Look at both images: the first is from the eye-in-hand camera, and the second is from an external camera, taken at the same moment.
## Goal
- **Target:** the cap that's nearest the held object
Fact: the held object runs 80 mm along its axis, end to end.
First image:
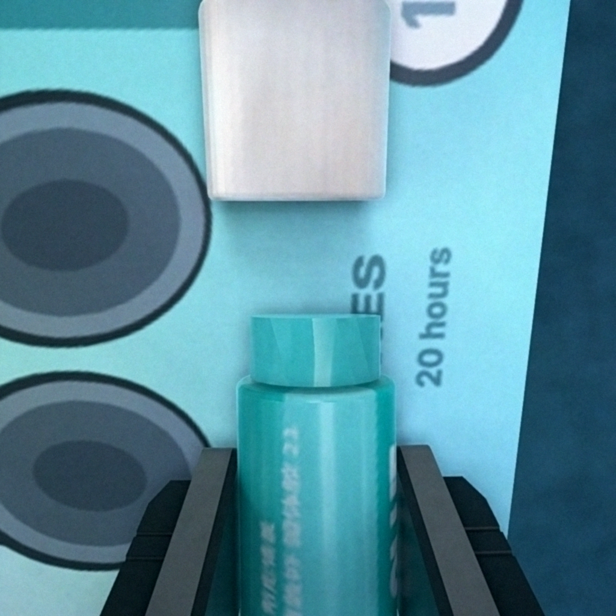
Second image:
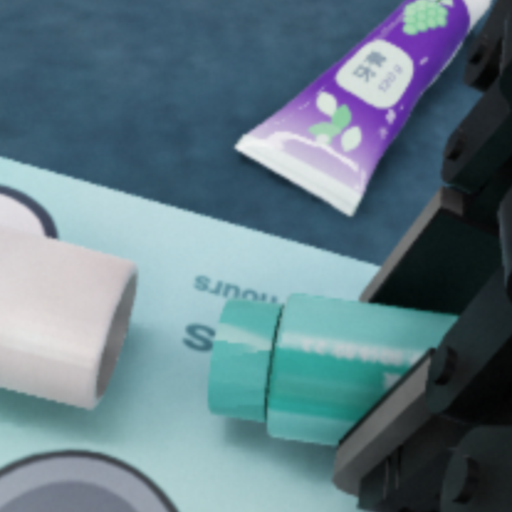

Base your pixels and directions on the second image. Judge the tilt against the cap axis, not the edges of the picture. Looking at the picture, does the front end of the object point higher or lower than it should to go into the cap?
lower
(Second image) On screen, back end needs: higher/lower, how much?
Lower, 6.7°
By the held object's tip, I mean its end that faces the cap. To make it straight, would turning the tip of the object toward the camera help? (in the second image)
Yes
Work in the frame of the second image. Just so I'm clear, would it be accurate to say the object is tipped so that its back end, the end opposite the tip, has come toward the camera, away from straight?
Yes
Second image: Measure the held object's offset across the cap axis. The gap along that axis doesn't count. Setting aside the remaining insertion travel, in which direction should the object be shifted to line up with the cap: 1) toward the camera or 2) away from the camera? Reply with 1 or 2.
1
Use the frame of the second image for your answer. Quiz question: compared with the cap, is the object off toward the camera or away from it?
Away from it
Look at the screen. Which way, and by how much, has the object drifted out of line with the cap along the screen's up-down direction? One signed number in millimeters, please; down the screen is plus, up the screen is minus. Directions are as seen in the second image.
-1.4 mm
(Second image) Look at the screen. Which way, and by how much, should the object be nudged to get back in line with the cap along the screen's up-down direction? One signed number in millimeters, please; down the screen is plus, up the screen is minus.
+1.4 mm
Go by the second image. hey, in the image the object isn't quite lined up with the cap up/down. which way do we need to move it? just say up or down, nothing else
down
